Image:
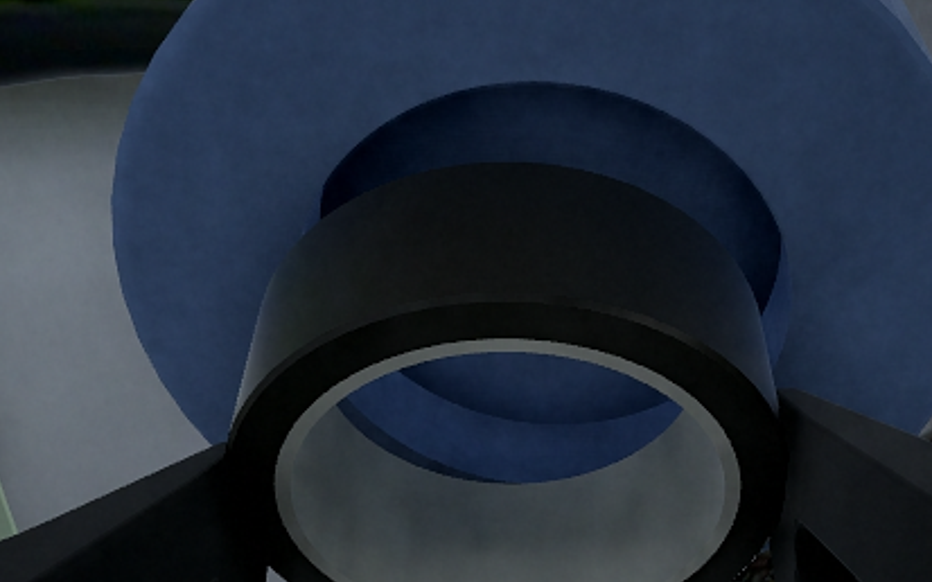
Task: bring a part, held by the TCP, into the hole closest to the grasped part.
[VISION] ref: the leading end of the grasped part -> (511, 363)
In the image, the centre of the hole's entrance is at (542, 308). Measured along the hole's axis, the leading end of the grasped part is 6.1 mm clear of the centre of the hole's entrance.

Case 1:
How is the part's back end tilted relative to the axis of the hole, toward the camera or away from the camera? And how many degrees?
6 degrees away

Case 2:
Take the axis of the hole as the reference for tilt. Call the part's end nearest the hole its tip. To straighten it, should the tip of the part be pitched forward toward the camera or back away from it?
The tip should be pitched back away from the camera.

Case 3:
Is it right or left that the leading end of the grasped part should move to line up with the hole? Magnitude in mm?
2.4 mm right

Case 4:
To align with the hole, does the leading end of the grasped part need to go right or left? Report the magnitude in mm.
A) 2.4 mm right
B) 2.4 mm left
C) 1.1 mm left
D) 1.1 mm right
A

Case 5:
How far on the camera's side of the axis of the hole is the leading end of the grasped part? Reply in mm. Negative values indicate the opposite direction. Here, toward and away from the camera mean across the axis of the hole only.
-2.8

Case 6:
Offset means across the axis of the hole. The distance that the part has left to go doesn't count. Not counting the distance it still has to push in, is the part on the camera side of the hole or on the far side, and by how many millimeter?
On the far side, 2.8 mm.

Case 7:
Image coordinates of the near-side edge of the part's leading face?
(537, 159)

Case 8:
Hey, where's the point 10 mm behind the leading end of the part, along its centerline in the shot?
(510, 437)

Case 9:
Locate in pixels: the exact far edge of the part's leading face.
(491, 515)

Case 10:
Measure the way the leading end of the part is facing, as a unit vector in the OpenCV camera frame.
[-0.02, -0.68, 0.73]

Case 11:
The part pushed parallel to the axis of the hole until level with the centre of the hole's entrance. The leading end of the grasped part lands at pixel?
(516, 327)
